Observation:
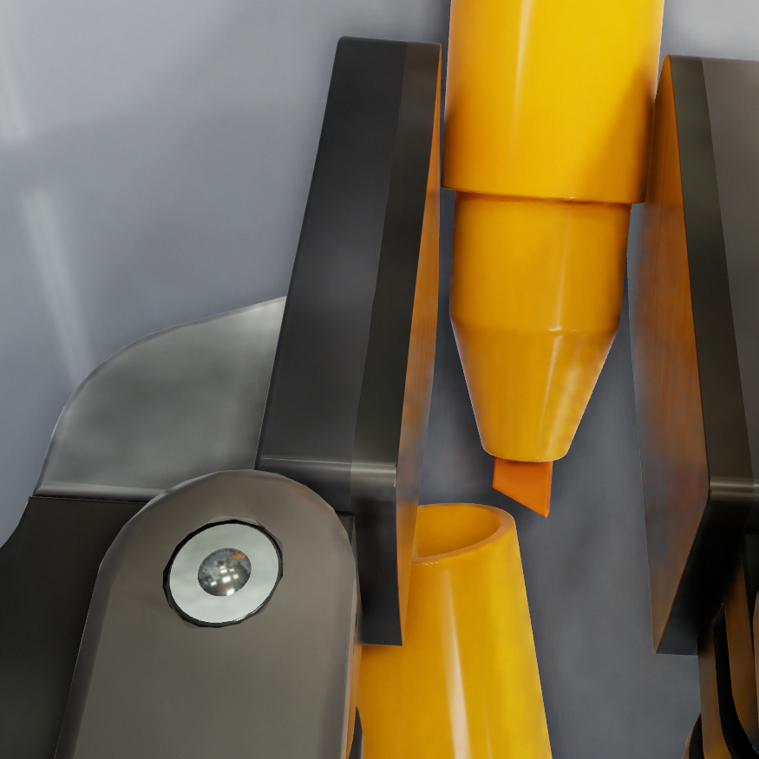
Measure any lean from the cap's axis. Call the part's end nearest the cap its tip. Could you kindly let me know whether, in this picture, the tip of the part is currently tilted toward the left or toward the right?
The tip is tilted toward the left.
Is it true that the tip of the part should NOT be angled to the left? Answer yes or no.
yes
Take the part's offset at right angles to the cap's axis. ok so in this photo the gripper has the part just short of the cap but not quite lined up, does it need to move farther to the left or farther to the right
farther to the left
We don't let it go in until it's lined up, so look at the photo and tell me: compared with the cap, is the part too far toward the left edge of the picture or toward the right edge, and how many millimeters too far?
Toward the right edge, 8.9 mm
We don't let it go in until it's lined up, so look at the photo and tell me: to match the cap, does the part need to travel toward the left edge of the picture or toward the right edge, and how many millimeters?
Toward the left edge, 8.9 mm
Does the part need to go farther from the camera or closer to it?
Farther from the camera, by 3.5 mm.
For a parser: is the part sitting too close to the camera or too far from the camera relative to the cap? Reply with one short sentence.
It is too close to the camera.
